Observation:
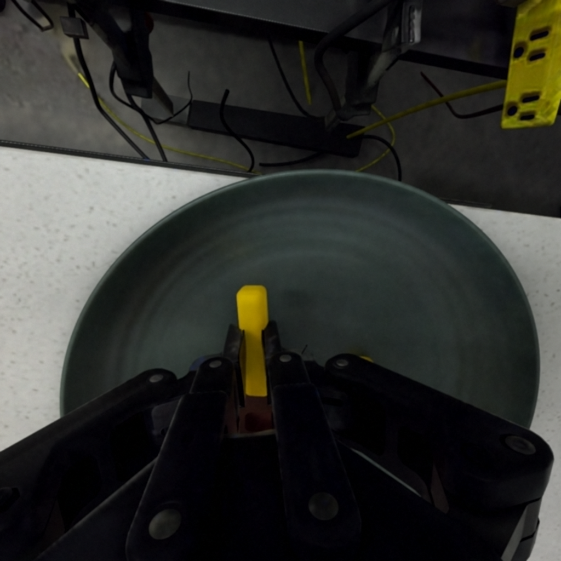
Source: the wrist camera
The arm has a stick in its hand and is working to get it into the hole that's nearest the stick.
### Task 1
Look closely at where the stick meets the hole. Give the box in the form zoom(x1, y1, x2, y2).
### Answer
zoom(180, 290, 350, 460)
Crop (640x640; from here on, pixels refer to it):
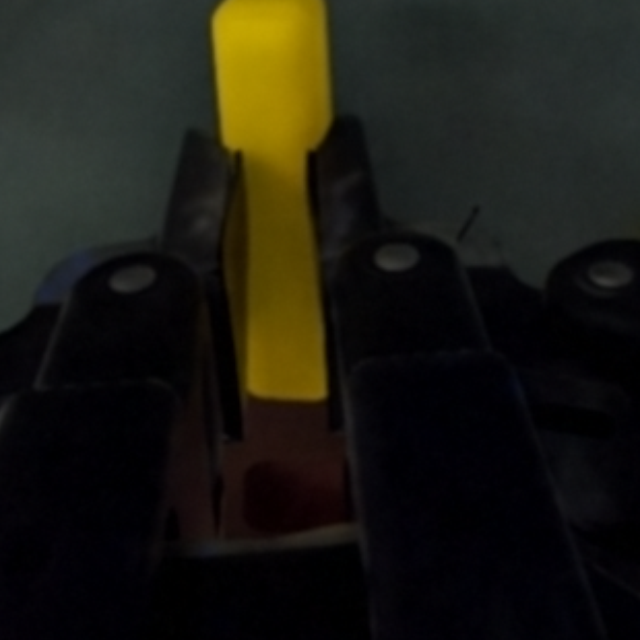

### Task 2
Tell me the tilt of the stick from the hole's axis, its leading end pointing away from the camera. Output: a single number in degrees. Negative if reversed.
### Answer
2

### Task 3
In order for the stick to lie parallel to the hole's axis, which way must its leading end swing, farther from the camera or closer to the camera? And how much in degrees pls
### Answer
closer, 2°

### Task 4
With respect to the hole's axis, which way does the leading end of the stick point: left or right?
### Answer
right

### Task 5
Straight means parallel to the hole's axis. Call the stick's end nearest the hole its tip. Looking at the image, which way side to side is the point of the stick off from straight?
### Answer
Right

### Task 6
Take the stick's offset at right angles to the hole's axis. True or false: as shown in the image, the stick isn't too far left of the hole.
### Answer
False

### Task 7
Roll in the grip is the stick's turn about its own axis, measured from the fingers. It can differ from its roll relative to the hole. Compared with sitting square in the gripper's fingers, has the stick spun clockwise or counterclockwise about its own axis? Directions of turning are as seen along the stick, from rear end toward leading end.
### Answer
clockwise

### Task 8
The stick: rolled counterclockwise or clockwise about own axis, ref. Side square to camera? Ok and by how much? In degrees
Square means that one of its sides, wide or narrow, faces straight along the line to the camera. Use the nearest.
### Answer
clockwise, 15°

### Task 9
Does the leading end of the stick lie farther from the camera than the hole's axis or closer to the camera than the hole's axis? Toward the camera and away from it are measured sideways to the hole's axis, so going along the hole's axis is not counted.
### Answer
farther

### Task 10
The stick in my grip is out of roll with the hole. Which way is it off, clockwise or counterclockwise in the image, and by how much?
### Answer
Clockwise, by 14°.
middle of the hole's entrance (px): (297, 494)
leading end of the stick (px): (295, 379)
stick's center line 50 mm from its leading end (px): (270, 14)
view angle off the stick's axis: 56°
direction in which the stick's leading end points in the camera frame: [0.04, 0.96, 0.26]
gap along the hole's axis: 13.1 mm
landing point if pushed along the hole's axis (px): (291, 467)
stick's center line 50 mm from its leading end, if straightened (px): (312, 10)
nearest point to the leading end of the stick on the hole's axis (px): (301, 404)
